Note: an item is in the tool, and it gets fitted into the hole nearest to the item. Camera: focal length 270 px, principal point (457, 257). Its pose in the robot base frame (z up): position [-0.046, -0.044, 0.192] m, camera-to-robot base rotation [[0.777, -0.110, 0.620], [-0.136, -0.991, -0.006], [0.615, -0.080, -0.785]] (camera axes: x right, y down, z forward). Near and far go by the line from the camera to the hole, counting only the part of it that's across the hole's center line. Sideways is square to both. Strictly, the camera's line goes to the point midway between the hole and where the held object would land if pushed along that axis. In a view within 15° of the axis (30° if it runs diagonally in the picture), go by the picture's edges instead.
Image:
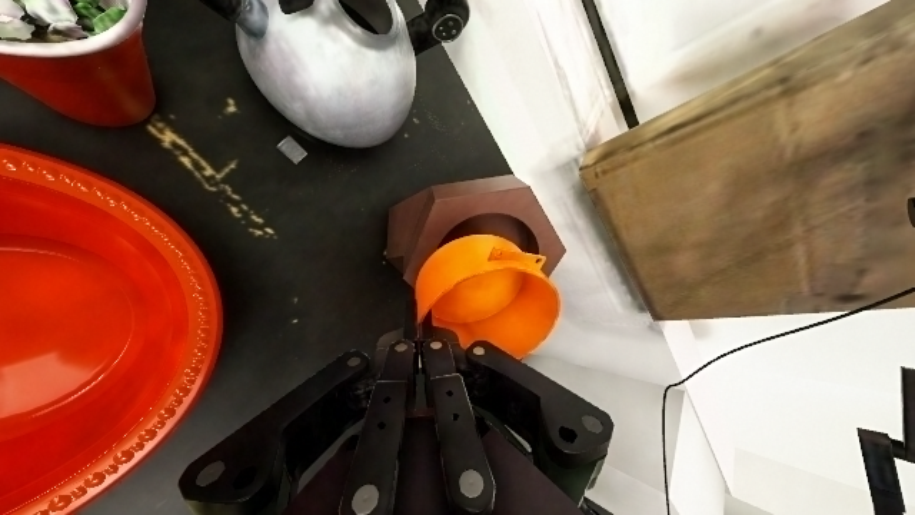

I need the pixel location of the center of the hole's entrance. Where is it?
(487, 264)

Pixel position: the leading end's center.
(472, 282)

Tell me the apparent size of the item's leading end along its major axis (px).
109 px

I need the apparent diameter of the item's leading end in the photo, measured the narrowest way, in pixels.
83 px

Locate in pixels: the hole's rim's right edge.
(538, 243)

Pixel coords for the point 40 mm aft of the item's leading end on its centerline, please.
(489, 325)

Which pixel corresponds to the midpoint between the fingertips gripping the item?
(418, 313)

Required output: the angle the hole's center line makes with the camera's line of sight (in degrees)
34°

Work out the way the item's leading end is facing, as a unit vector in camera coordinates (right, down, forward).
[-0.21, -0.55, 0.81]

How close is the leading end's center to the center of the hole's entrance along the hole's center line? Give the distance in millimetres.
26.6 mm

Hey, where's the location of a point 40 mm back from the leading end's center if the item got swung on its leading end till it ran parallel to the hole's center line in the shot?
(486, 321)

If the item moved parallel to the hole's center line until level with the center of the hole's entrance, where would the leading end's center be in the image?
(465, 263)

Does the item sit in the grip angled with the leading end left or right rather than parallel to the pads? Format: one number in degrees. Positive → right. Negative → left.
-4

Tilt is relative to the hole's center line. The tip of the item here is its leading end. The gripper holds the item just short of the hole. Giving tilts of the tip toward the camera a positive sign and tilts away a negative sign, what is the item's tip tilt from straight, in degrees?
+5°

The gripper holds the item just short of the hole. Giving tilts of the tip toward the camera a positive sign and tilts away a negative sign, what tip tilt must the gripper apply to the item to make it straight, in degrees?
-5°

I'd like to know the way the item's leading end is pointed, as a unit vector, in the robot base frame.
[0.40, 0.56, -0.72]

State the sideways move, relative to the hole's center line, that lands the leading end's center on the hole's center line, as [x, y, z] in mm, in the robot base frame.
[15.9, -3.7, 7.7]

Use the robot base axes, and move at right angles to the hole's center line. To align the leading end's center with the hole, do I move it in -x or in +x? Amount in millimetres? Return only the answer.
+x, 15.9 mm

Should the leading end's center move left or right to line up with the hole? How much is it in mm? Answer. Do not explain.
Right, 15.4 mm

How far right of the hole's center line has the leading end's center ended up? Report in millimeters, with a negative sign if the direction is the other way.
-15.4

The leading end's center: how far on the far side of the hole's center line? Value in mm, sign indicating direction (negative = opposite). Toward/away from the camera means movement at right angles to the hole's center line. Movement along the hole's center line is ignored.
-9.3

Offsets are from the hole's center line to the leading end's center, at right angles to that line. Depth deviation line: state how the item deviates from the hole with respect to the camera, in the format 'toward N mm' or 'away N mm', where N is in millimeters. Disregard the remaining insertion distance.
toward 9.3 mm
